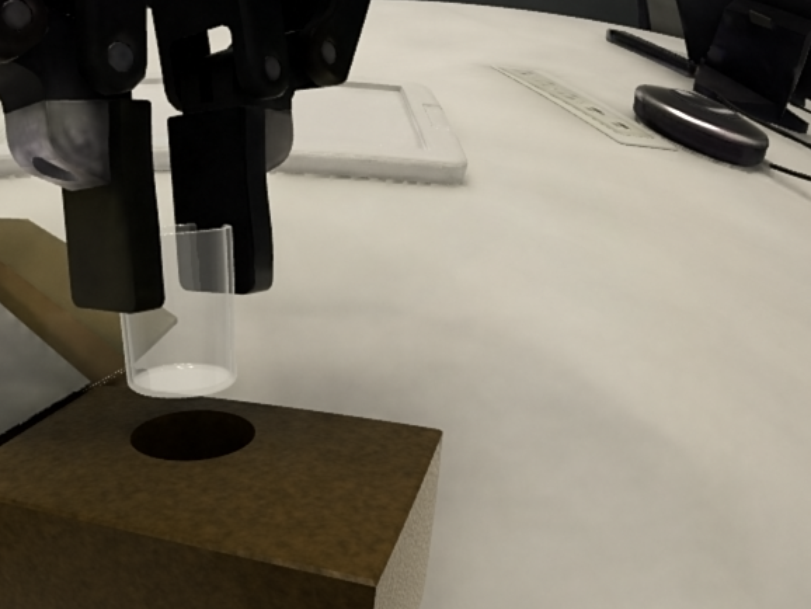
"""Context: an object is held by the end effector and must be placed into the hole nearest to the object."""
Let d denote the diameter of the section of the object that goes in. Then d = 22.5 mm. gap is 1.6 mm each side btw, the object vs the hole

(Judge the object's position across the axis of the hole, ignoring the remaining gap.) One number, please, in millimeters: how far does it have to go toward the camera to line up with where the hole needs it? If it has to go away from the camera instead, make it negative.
+3 mm
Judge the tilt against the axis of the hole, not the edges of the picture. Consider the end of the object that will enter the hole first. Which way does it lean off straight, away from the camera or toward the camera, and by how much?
Toward the camera, 3°
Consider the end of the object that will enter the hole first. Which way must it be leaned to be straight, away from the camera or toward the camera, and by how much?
Away from the camera, 3°
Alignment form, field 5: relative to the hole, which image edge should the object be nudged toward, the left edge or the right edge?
Right edge
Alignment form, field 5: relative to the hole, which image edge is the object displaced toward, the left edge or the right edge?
Left edge
